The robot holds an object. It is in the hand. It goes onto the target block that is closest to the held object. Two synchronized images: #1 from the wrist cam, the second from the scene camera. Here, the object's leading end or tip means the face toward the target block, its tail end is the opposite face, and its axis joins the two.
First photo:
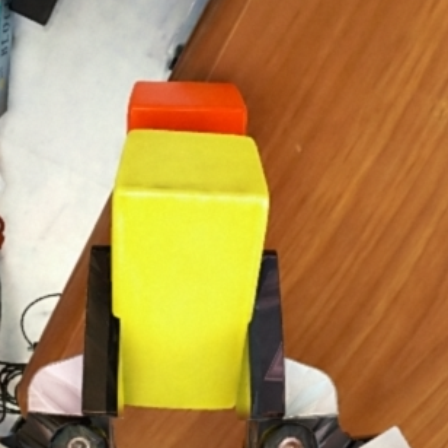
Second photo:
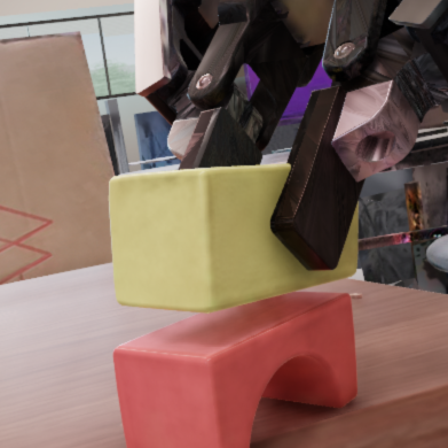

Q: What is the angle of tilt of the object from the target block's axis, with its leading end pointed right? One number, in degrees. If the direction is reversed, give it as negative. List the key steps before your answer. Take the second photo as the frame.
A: Leading end at [242, 290]
20 mm back along its center line: [239, 207]
If it were straight, that would be at [233, 208]
The difference has a component of 5.7 px right
At about 4.26 px/mm, that's 5.7 / 4.26 = 1.3 mm
Its tail end leans asin(1.3 / 20) = 4° that way, so its leading end points left
So: -4
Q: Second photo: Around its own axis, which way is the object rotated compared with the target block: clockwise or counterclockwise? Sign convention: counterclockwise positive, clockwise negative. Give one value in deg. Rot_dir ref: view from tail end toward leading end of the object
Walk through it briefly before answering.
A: Across its leading end, its midline runs from [197, 287] to [293, 293]
Matched to the target block, that would run from [196, 288] to [294, 292]
So it's rolled about 2° clockwise
So: -2
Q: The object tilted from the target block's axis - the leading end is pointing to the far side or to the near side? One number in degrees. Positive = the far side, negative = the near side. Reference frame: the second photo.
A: -3
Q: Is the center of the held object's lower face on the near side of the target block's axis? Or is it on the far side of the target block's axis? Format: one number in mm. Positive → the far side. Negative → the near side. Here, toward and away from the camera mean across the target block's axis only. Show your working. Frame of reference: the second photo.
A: The second photo: leading end at [242, 290], target block at [237, 317]
The first photo: leading end at [183, 241], target block at [183, 219]
Let g be the gap along the axis, d the offset away from the second photo's camera, and s the offset to the right in the second photo
s ≈ 1.9 mm
In the second photo it looks 6.5 mm out along the axis: 0.97 g + 0.23 d = 6.5
In the first photo it looks 5.5 mm out along the axis: 0.45 g + 0.75 d + 0.48 s = 5.5
Solving: g = 6.1 mm, d = 2.4 mm
So: 2.4
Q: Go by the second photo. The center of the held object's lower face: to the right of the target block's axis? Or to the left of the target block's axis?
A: right
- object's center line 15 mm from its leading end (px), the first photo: [183, 278]
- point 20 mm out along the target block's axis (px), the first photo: [185, 259]
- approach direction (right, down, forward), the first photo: [-0.07, -0.23, 0.97]
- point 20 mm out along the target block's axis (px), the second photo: [228, 235]
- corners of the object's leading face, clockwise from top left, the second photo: [112, 306], [266, 272], [360, 276], [209, 314]
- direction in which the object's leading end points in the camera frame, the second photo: [0.07, 0.97, 0.21]
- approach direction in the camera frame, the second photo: [0.15, 0.96, 0.26]
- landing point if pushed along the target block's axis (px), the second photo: [245, 314]
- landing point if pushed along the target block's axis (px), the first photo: [182, 230]
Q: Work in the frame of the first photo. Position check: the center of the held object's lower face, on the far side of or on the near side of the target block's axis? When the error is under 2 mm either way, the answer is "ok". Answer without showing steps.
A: far side
